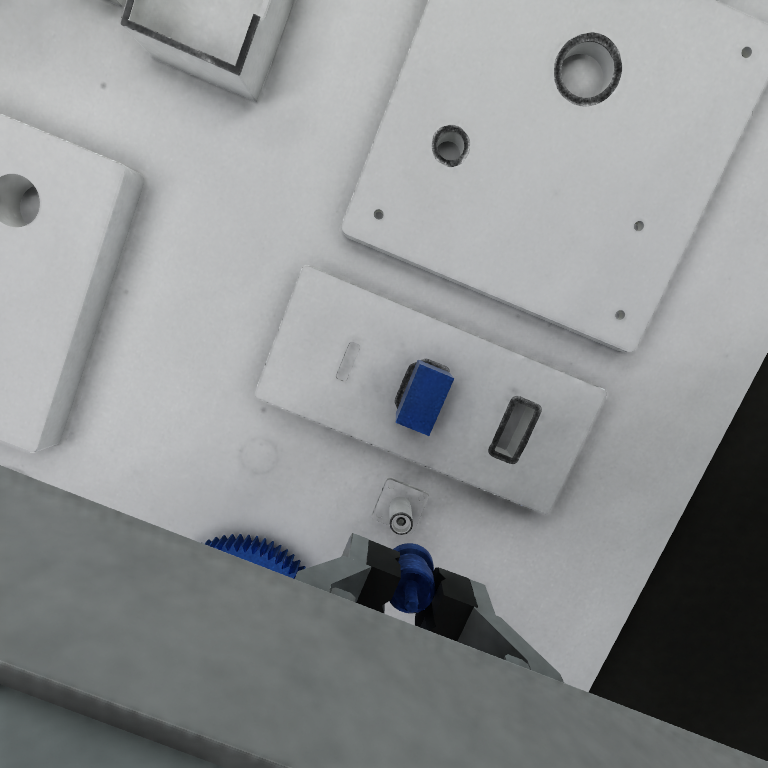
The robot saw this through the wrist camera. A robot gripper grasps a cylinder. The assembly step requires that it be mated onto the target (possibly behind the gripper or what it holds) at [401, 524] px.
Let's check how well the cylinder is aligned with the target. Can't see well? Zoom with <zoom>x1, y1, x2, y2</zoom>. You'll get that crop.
<zoom>330, 490, 470, 630</zoom>
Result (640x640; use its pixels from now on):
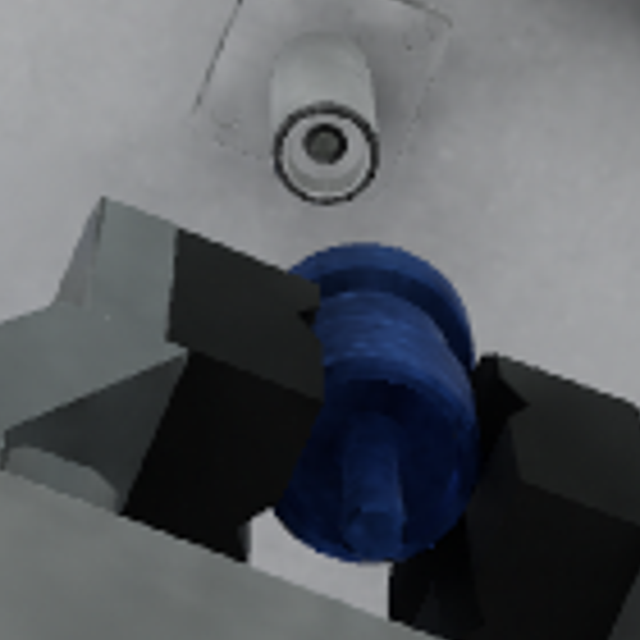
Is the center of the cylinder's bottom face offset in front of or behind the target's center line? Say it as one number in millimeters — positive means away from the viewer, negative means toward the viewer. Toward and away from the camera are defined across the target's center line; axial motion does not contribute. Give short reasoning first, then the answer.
Leading end at (361, 339), target at (325, 156)
Gap along the axis ≈ 26.4 mm
Pushed straight on, it lands at (349, 167)
Its miss has a component of 12.4 px away from the viewer
Scale that way ≈ 12.25 px/mm
Offset = 12.4 / 12.25 = 1.0 mm
So: 1.0
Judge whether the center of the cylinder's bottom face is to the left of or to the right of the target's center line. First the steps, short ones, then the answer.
Leading end at (361, 339), target at (325, 156)
Gap along the axis ≈ 26.4 mm
Pushed straight on, it lands at (349, 167)
Its miss has a component of 23.6 px to the right
Scale that way ≈ 12.93 px/mm
Offset = 23.6 / 12.93 = 1.8 mm
So: right
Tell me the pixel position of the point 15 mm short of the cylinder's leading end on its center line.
(371, 467)
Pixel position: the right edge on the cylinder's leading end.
(471, 334)
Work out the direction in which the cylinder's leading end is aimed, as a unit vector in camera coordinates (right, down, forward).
[0.01, -0.15, 0.99]
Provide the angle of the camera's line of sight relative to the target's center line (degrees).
24
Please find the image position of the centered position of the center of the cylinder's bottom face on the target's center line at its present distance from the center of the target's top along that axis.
(333, 327)
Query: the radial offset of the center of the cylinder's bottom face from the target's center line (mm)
2.1
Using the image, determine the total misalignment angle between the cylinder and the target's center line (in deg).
0
